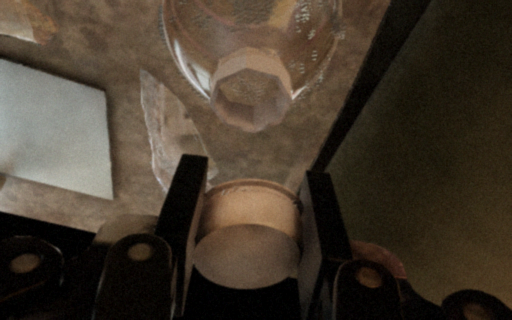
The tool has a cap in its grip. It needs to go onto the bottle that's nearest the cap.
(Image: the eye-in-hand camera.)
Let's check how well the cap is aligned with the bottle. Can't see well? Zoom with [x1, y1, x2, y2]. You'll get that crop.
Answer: [110, 30, 400, 320]
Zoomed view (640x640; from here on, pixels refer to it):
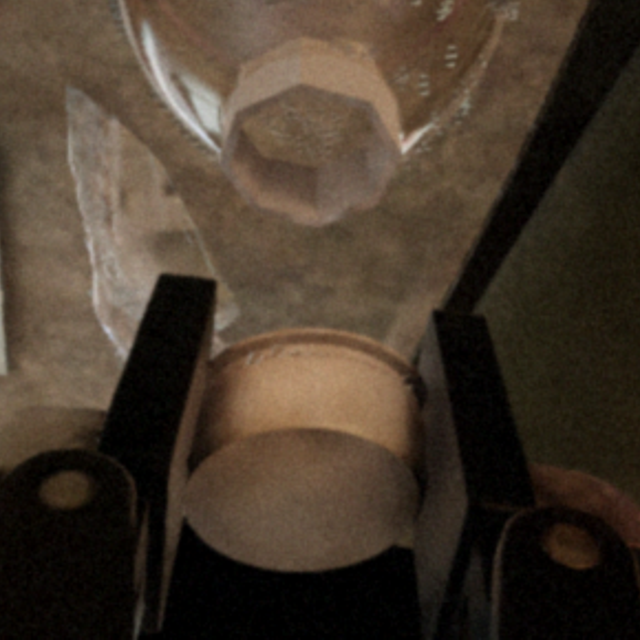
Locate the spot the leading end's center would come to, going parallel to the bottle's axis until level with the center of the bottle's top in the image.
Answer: (309, 233)
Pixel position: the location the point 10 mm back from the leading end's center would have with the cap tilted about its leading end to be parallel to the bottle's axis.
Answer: (306, 483)
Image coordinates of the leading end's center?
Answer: (307, 414)
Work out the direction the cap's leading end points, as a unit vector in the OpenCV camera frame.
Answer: [-0.02, -0.65, 0.76]
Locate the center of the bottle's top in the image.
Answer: (309, 160)
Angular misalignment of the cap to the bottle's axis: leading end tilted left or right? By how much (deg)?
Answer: left, 1°
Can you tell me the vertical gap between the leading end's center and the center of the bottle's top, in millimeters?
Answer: 33 mm
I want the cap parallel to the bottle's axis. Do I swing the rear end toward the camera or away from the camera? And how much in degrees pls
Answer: away, 5°
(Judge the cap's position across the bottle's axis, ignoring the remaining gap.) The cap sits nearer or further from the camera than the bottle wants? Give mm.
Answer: Further, 14 mm.
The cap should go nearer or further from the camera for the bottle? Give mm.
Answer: Nearer, 14 mm.
